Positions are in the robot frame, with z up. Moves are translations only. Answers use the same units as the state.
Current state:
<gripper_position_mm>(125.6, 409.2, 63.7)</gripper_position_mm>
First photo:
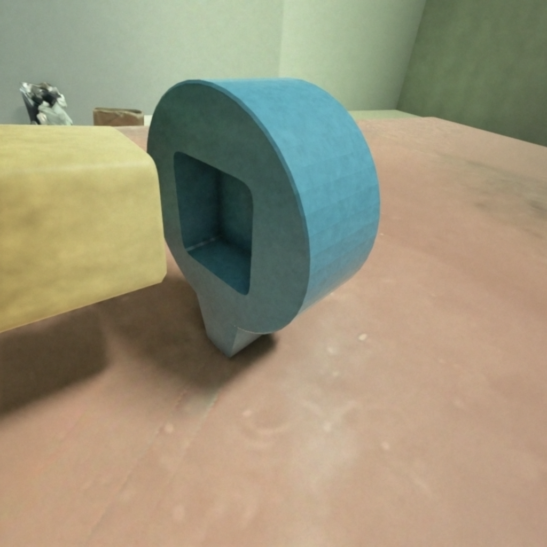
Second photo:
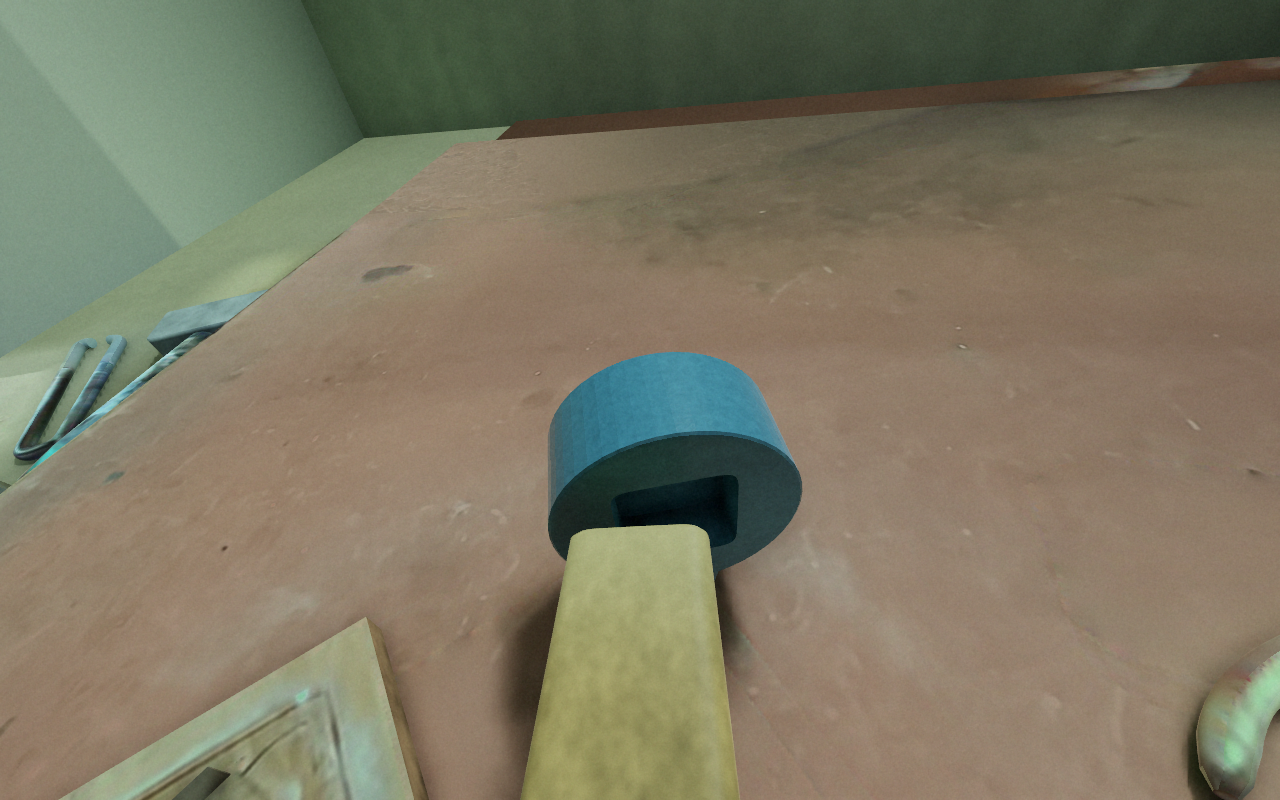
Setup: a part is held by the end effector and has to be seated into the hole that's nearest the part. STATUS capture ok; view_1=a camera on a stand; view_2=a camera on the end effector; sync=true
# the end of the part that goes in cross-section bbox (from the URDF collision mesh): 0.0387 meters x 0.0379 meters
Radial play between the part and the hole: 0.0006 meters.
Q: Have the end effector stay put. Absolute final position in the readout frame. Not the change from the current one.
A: (125.6, 409.2, 63.7)
